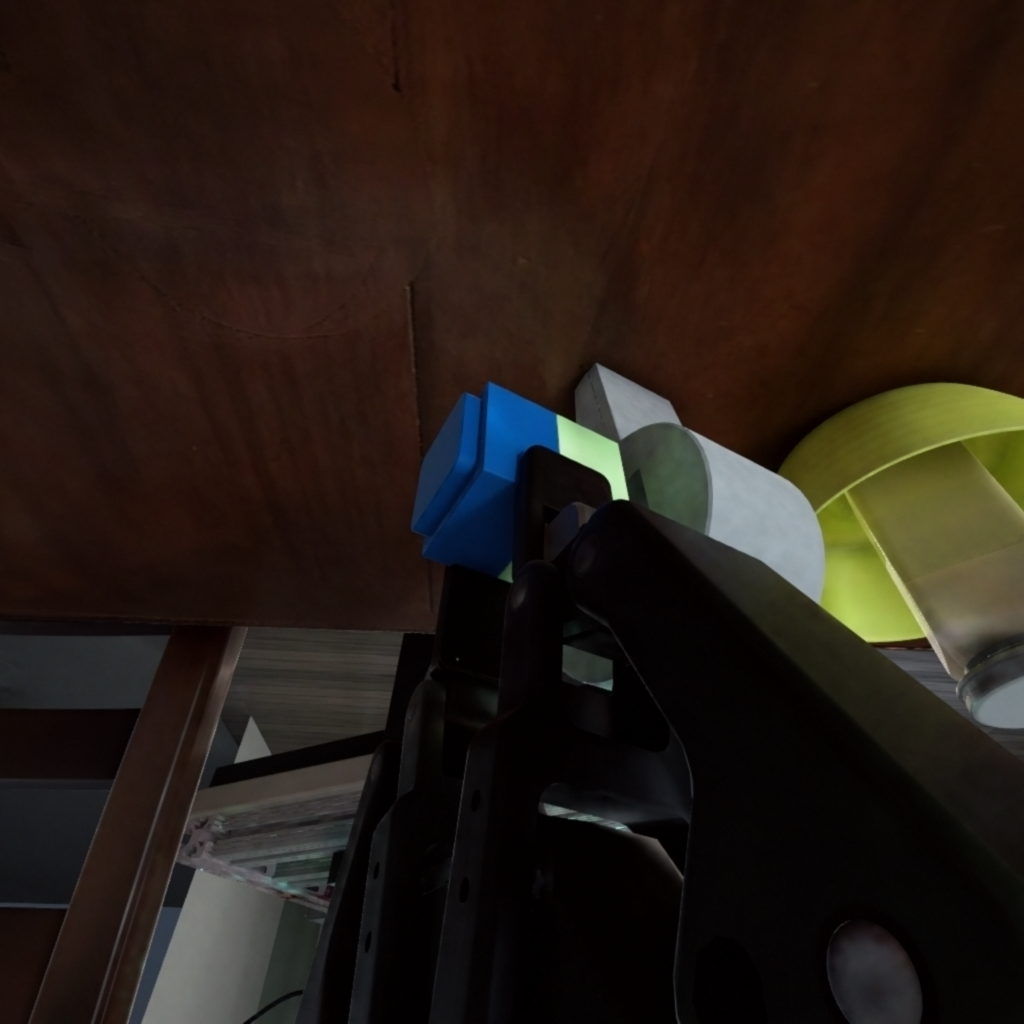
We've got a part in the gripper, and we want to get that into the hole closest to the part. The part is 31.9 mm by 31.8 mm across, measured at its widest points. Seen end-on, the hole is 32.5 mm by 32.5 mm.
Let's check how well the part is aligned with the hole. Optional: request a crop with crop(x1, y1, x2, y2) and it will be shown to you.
crop(280, 330, 740, 790)
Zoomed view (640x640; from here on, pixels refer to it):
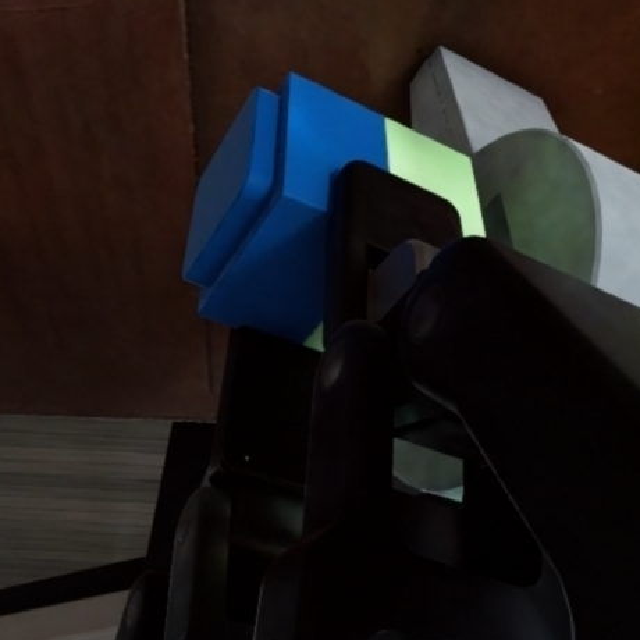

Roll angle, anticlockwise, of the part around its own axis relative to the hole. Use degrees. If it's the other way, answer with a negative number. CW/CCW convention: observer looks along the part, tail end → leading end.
-1.3

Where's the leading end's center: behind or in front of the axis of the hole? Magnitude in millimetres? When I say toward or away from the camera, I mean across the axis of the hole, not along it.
In front, 2.8 mm

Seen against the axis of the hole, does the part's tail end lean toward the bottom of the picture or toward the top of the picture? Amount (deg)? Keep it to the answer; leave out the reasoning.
0.0 degrees

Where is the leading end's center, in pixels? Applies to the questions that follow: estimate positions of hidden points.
[429, 268]

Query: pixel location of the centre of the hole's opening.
[461, 300]

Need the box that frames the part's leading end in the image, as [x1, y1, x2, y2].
[380, 156, 495, 382]

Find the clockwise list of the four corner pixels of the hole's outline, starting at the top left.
[499, 191], [530, 315], [421, 413], [409, 289]

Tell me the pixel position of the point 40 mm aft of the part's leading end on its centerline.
[234, 188]

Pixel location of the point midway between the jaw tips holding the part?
[340, 251]

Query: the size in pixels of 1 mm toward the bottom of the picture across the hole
5.1

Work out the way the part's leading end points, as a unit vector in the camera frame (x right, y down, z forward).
[0.87, 0.34, 0.35]

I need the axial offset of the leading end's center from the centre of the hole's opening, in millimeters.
10.5 mm

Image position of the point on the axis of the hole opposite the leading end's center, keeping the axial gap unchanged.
[416, 283]
